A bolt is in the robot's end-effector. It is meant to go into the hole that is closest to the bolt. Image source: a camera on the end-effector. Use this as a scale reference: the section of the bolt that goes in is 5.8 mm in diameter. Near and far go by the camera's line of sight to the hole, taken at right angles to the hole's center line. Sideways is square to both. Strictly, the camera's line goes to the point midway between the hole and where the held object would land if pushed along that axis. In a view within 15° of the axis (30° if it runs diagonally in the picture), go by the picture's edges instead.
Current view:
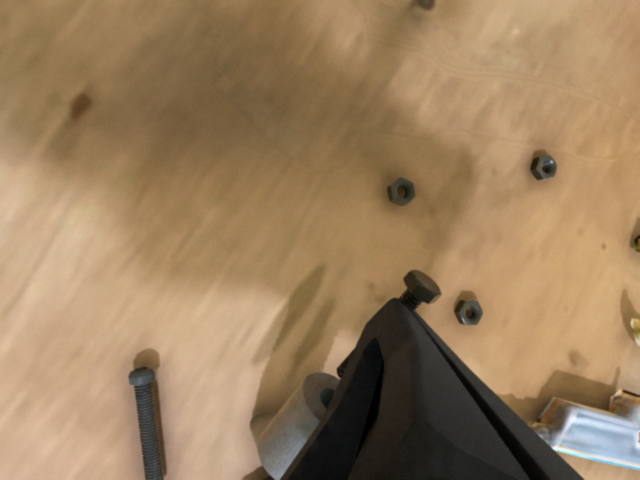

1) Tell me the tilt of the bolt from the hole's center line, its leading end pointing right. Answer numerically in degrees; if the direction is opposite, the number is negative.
-1
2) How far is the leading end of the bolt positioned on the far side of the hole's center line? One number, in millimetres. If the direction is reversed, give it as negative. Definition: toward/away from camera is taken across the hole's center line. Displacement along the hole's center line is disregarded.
6.3
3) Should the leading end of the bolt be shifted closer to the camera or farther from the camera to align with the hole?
closer
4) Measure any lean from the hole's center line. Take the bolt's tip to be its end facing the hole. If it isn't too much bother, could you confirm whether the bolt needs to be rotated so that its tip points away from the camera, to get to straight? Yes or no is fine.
Yes
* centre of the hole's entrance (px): (332, 400)
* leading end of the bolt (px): (343, 375)
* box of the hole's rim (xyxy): [319, 388, 345, 413]
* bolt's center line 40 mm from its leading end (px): (424, 284)
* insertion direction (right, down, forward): [-0.51, 0.75, 0.42]
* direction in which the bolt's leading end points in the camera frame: [-0.55, 0.75, 0.38]
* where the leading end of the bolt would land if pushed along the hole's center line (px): (334, 385)
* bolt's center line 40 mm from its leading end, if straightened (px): (421, 284)
